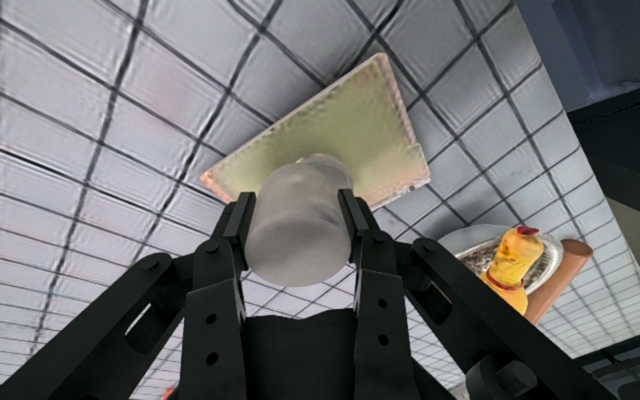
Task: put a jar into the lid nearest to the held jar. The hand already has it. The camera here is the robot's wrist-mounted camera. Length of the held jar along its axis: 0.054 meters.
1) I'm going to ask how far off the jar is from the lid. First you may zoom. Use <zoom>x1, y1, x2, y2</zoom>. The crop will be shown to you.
<zoom>180, 140, 370, 330</zoom>
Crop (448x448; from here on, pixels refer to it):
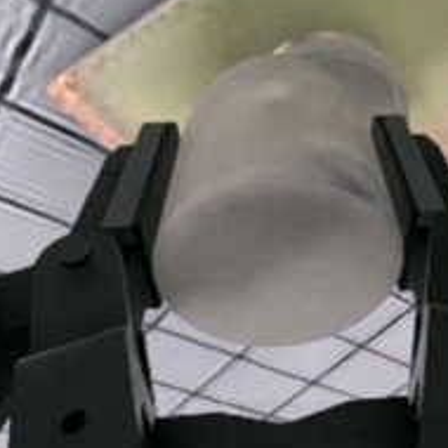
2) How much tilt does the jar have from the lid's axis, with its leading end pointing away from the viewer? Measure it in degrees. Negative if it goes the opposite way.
0
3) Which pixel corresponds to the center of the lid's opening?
[330, 125]
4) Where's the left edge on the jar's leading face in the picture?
[201, 132]
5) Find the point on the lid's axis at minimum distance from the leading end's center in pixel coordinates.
[330, 129]
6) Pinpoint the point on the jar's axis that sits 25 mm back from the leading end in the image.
[278, 180]
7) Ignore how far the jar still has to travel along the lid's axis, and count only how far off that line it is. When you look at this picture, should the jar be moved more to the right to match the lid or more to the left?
right
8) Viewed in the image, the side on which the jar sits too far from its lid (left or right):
Left
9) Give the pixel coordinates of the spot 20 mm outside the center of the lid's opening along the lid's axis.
[338, 167]
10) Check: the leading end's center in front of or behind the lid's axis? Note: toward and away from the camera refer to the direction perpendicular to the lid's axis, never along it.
in front
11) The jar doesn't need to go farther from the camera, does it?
Yes, it does.
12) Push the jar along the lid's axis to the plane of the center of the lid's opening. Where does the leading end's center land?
[276, 119]
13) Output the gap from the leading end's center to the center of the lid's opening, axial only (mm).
2.3
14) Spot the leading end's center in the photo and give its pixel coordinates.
[277, 123]
